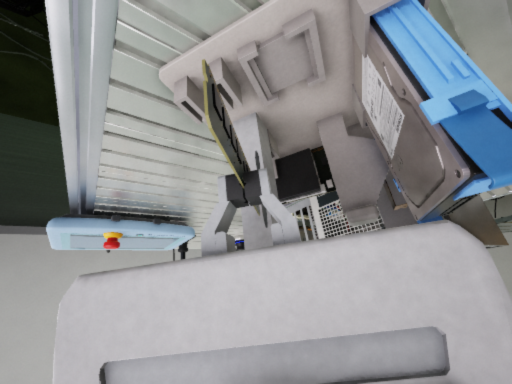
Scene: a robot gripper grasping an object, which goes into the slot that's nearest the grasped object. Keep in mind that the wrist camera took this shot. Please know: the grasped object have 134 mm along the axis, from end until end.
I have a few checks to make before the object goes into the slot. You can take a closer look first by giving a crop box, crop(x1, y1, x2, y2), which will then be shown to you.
crop(130, 100, 280, 250)
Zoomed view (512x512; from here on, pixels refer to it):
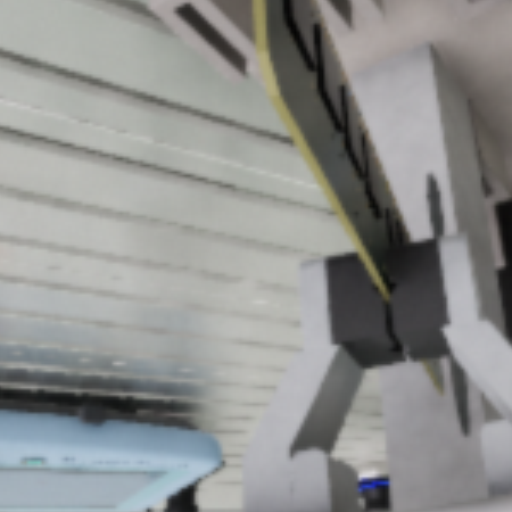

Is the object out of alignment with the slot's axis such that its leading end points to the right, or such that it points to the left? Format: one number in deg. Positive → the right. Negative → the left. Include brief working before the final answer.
Leading end at [436, 342]
50 mm back along its center line: [403, 271]
If it were straight, that would be at [341, 276]
The difference has a component of 58.6 px to the right
At about 4.24 px/mm, that's 58.6 / 4.24 = 13.8 mm
Its rear end leans asin(13.8 / 50) = 16° that way, so its leading end points to the left
So: -16

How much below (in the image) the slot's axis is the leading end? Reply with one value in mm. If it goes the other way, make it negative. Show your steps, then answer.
Leading end at [436, 342], slot at [458, 377]
Gap along the axis ≈ 7.5 mm
Pushed straight in, it lands at [447, 350]
Its miss has a component of 28.8 px toward the top of the picture
Scale that way ≈ 3.46 px/mm
Offset = 28.8 / 3.46 = 8.3 mm
So: -8.3
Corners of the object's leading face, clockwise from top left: [427, 296], [432, 295], [445, 391], [441, 392]
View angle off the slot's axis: 27 degrees
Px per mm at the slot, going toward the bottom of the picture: 3.5
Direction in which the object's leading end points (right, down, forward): [0.15, 0.34, 0.93]
